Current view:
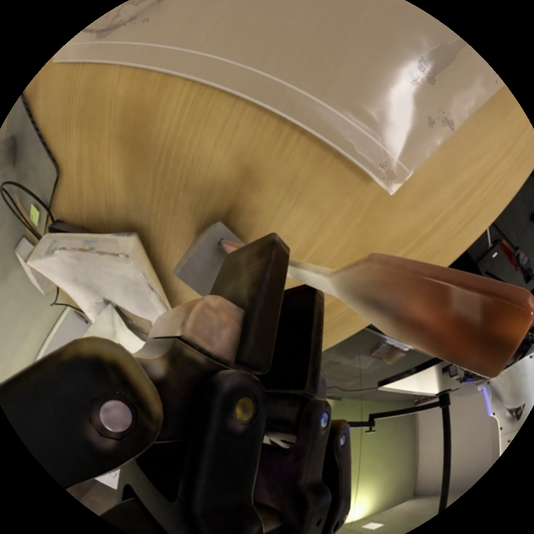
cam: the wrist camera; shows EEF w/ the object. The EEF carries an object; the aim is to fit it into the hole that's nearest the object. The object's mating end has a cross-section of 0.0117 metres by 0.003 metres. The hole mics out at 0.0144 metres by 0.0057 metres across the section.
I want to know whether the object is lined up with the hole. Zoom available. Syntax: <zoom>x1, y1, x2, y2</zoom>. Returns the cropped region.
<zoom>180, 210, 280, 310</zoom>
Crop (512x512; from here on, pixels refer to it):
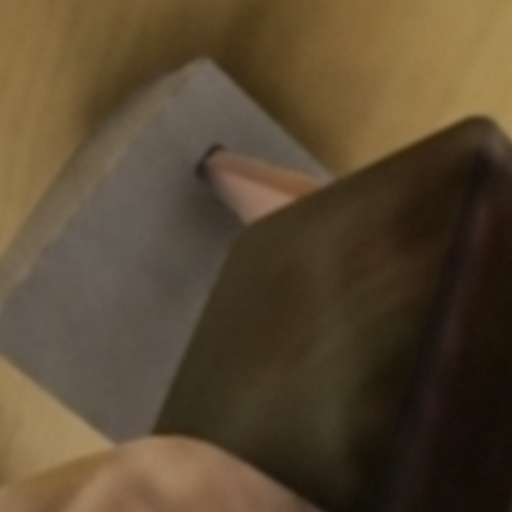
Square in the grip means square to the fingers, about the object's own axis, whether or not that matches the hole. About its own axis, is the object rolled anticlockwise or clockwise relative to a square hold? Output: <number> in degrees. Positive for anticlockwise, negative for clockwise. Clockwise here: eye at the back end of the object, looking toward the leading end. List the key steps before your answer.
Across its leading end, its midline runs from (223, 195) to (241, 181)
Square in the fingers, that would run from (225, 196) to (239, 180)
So it's rolled about 10° clockwise
Answer: -10
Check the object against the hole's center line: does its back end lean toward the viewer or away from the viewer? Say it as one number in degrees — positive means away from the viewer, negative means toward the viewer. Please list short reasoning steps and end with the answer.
Leading end at (232, 188)
10 mm back along its center line: (253, 195)
If it were straight, that would be at (258, 184)
The difference has a component of 6.2 px toward the viewer
At about 7.33 px/mm, that's 6.2 / 7.33 = 0.8 mm
Its back end leans asin(0.8 / 10) = 5° that way, so its leading end points away from the viewer
Answer: -5
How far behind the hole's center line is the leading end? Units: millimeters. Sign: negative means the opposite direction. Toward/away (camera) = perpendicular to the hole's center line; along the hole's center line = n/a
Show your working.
Leading end at (232, 188), hole at (240, 190)
Gap along the axis ≈ 3.5 mm
Pushed straight in, it lands at (224, 189)
Its miss has a component of 16.4 px toward the viewer
Scale that way ≈ 6.73 px/mm
Offset = 16.4 / 6.73 = 2.4 mm
Answer: -2.4
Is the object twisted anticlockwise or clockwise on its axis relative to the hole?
Clockwise
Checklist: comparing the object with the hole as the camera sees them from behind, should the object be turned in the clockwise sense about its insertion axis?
No
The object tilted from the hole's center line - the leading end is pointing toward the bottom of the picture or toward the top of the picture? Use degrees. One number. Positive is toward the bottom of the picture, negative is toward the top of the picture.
-7
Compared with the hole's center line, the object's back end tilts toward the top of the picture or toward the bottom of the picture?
Down
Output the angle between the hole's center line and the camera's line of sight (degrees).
20
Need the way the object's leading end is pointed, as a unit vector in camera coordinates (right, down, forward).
[-0.45, -0.18, 0.88]
